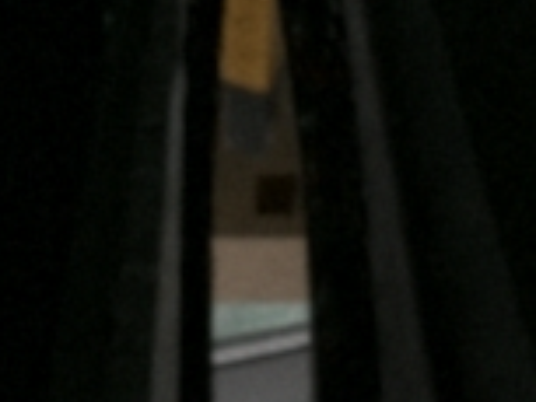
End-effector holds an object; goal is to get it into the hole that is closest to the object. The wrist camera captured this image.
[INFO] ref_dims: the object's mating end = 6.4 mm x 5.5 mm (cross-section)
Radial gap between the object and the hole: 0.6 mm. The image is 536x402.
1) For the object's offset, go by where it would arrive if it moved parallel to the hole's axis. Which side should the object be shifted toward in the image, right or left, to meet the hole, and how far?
Right, 3.8 mm

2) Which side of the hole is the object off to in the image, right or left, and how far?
Left, 3.8 mm

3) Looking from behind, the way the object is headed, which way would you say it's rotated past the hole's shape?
Clockwise.

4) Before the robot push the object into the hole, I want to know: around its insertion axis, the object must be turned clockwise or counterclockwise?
Counterclockwise
